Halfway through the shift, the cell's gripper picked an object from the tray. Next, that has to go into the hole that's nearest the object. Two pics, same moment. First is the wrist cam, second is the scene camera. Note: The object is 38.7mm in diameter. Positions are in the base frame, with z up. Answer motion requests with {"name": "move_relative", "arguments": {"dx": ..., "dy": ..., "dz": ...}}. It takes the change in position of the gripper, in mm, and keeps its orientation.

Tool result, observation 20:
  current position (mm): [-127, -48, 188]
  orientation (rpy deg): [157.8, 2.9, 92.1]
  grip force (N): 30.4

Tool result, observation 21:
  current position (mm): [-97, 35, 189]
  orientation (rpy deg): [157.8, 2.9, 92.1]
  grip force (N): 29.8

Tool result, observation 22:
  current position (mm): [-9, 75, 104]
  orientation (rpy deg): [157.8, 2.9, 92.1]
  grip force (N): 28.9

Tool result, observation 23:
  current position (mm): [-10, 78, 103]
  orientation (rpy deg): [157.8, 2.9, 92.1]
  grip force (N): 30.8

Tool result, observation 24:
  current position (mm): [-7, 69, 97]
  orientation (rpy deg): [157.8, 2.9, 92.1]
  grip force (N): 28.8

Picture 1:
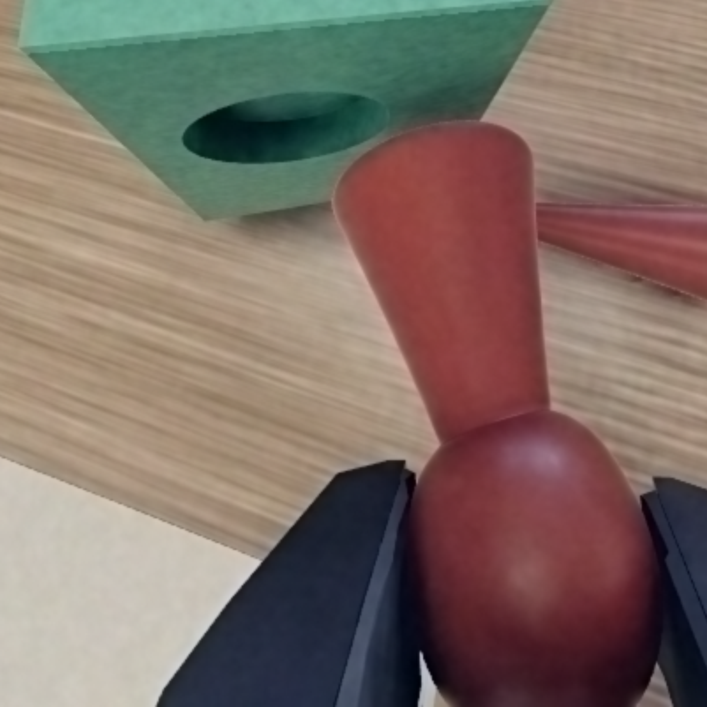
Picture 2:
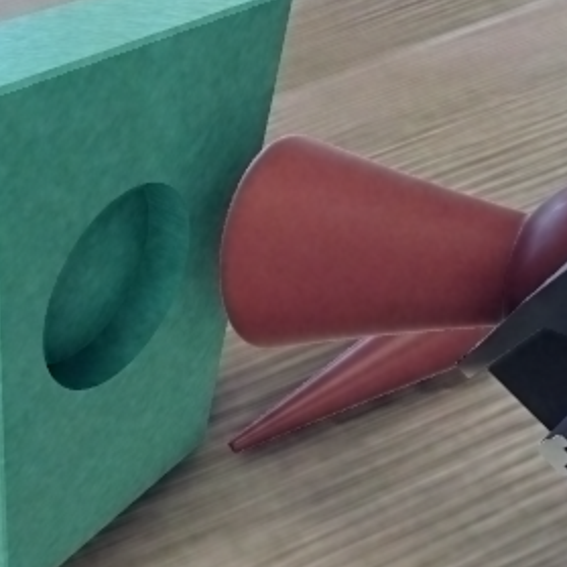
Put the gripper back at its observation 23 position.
{"name": "move_relative", "arguments": {"dx": -3, "dy": 9, "dz": 6}}
